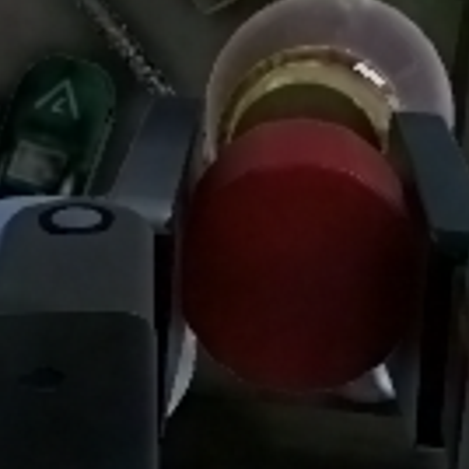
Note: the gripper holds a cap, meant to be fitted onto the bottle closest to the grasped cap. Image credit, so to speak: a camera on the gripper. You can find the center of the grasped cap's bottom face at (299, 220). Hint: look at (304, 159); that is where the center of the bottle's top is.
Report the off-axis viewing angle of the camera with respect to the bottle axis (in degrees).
7°

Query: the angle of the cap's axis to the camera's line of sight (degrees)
23°

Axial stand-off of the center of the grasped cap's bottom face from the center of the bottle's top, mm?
Unclear from nearly end-on: probably 4 to 18 mm. A look from the side would help.

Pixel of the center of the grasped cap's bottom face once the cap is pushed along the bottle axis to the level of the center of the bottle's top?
(303, 210)

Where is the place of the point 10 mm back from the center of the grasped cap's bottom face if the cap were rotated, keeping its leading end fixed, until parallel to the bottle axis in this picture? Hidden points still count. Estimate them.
(293, 237)

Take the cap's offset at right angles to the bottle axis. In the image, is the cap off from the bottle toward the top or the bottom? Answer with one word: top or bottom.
bottom

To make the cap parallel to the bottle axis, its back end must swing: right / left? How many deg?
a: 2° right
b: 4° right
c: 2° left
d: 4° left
d

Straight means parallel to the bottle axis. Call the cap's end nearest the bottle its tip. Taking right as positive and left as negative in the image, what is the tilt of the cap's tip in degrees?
-4°

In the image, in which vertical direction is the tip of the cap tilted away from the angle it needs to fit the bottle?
Up
